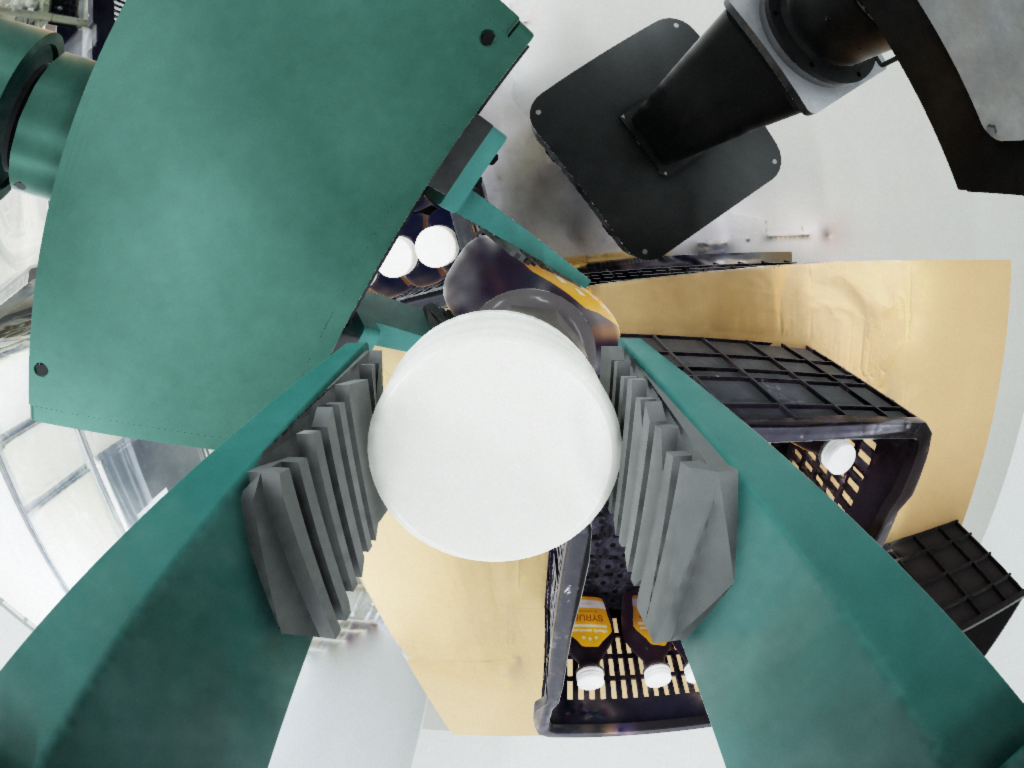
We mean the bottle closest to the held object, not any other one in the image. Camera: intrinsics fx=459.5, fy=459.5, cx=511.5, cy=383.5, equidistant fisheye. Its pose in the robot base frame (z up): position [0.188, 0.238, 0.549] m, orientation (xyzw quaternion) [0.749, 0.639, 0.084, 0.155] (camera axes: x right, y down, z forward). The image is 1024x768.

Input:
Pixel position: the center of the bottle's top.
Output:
[527, 376]
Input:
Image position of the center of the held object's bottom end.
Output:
[494, 413]
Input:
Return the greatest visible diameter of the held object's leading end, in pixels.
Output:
208
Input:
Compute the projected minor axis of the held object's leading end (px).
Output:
192
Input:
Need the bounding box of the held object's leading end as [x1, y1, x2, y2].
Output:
[390, 309, 597, 501]
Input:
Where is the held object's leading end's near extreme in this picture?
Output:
[513, 310]
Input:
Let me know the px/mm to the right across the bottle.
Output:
4.0
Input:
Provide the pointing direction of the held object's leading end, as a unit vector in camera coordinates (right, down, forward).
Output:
[-0.04, -0.32, 0.95]
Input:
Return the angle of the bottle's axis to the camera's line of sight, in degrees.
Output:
19.0
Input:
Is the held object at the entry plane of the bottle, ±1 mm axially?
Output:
No
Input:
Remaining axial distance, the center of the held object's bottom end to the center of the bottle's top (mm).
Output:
34.8 mm
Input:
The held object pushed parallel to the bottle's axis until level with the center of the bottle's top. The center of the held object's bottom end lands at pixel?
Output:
[509, 357]
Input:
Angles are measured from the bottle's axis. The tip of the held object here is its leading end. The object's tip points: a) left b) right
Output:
a
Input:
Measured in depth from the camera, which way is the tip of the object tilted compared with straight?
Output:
Away from the camera
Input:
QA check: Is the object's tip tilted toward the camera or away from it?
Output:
The tip is tilted 2.0° away from the camera.
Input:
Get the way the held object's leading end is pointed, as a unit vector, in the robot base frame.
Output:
[0.00, -0.11, -0.99]
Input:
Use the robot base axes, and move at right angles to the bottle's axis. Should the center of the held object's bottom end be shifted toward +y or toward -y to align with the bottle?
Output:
+y
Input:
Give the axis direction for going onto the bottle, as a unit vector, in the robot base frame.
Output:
[0.00, 0.00, -1.00]
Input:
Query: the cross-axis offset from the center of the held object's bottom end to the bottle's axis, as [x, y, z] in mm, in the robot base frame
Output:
[5.5, 3.4, 0.0]
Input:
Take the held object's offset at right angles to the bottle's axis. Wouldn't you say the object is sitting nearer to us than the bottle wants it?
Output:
Yes
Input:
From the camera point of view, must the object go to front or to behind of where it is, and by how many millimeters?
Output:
To behind, 4.0 mm
